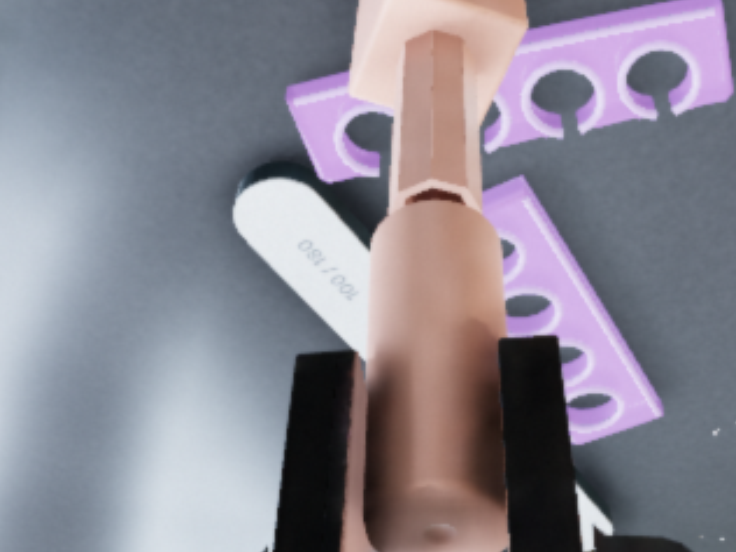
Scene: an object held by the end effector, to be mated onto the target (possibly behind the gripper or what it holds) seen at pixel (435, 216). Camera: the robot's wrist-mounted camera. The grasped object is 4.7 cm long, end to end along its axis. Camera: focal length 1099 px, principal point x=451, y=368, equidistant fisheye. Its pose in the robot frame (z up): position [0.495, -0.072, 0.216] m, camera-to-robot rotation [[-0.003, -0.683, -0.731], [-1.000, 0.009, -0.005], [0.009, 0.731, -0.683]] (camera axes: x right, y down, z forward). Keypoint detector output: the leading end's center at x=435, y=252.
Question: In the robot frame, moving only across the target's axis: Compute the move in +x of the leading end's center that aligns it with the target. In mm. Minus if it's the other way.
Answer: -2.4
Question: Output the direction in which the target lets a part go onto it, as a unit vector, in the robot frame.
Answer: [0.00, 0.00, -1.00]
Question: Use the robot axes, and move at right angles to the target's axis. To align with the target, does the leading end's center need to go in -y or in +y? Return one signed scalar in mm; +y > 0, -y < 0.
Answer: +0.1
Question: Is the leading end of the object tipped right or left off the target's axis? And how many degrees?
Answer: Left, 1 deg
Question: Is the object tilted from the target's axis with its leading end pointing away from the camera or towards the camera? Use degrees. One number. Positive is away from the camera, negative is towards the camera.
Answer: +2
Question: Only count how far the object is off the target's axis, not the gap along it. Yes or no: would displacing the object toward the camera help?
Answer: No
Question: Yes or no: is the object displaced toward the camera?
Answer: Yes
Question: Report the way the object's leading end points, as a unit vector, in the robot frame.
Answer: [-0.03, 0.01, -1.00]
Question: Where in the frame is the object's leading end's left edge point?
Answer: x=370, y=252
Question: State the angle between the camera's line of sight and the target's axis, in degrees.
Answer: 39 deg
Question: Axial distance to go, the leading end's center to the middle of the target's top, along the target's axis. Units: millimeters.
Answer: 10.6 mm
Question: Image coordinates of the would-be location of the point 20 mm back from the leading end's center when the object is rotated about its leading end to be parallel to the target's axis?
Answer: x=435, y=358
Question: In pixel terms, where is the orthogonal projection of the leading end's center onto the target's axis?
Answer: x=435, y=265
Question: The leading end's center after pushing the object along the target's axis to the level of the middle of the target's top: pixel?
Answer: x=435, y=204
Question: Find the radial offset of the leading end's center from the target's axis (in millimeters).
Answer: 2.4 mm
